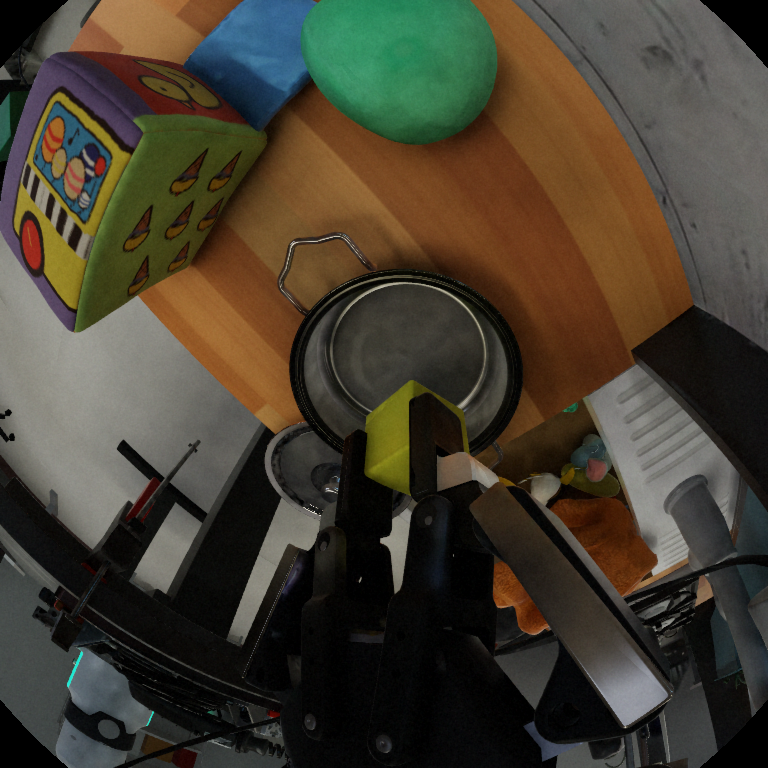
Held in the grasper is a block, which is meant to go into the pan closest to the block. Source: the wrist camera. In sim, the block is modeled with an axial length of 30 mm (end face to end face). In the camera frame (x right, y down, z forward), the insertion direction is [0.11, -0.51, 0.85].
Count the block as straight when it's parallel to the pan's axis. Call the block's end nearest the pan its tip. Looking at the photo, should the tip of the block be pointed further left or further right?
It should be pointed further right.
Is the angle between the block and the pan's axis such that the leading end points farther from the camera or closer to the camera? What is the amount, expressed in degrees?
closer, 15°
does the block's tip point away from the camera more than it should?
no
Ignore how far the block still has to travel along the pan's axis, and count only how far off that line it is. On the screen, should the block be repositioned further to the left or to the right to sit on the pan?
It should be repositioned further to the left.
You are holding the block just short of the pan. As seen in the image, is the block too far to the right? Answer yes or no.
Yes
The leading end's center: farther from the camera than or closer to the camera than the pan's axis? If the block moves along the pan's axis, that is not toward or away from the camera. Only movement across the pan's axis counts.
farther
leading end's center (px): (414, 412)
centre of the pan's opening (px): (404, 389)
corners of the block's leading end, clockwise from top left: (365, 415), (411, 376), (464, 409), (417, 441)
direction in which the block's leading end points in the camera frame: [0.04, -0.71, 0.70]
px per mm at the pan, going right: 2.4
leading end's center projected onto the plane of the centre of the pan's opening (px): (415, 402)
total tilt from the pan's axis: 15°
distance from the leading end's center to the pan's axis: 8 mm
